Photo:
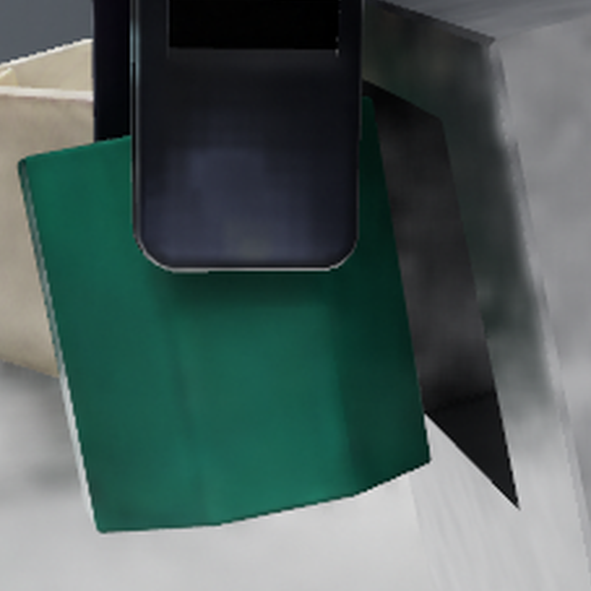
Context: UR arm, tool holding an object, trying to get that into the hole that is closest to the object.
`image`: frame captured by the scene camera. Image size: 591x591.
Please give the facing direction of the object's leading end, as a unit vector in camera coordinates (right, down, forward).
[0.96, -0.18, 0.21]

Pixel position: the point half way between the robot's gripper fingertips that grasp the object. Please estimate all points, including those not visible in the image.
[210, 247]

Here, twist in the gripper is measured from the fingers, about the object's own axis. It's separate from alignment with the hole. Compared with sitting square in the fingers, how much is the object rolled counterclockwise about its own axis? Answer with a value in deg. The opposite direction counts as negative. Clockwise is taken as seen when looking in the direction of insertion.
6

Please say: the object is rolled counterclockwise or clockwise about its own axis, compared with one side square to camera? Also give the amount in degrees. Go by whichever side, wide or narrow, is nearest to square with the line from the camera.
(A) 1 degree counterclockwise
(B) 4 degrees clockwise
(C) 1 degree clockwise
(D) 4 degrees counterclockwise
B

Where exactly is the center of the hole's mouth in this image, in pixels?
[430, 280]

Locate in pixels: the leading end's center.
[387, 279]

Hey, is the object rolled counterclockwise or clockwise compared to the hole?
counterclockwise

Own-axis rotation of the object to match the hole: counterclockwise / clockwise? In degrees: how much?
clockwise, 11 degrees

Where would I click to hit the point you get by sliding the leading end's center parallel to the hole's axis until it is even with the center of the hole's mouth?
[410, 273]

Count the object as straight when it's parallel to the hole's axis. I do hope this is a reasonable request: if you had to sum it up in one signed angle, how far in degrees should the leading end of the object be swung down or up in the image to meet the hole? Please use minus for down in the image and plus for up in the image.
+5°

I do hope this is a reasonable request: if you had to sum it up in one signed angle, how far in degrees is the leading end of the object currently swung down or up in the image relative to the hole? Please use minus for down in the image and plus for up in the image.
-5°

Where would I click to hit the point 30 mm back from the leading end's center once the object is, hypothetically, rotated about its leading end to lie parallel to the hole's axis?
[125, 350]

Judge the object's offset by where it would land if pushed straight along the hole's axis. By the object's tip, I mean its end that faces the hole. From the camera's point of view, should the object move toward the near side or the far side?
Toward the near side.

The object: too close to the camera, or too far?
Too far

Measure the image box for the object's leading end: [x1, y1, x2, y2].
[341, 94, 437, 464]

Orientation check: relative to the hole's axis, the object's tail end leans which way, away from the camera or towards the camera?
towards

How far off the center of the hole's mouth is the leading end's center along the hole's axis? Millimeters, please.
3 mm
